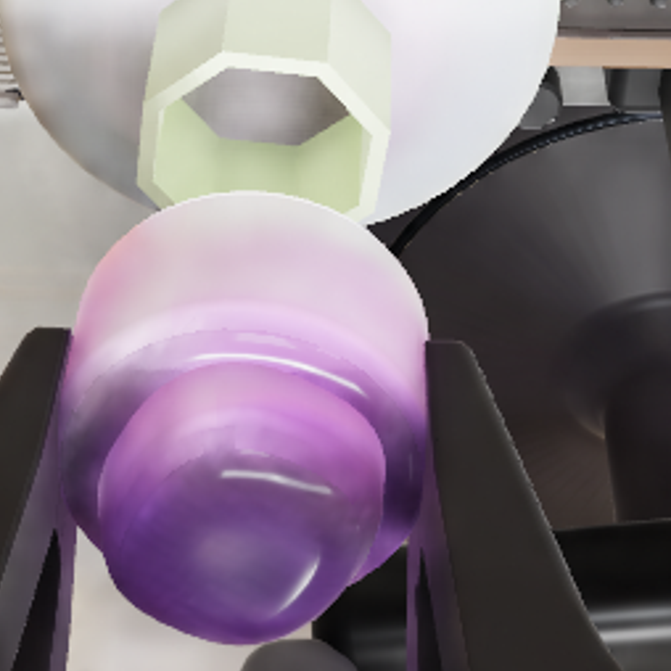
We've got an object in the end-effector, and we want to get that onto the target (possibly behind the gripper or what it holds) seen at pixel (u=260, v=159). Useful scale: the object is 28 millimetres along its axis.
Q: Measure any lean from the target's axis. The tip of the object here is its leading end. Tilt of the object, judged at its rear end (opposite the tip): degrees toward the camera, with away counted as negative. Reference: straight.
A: 7°

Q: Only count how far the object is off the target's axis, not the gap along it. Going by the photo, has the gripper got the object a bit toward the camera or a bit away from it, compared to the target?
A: A bit away from the camera, 2.6 mm.

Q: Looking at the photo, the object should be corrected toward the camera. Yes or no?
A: Yes

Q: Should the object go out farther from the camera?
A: No
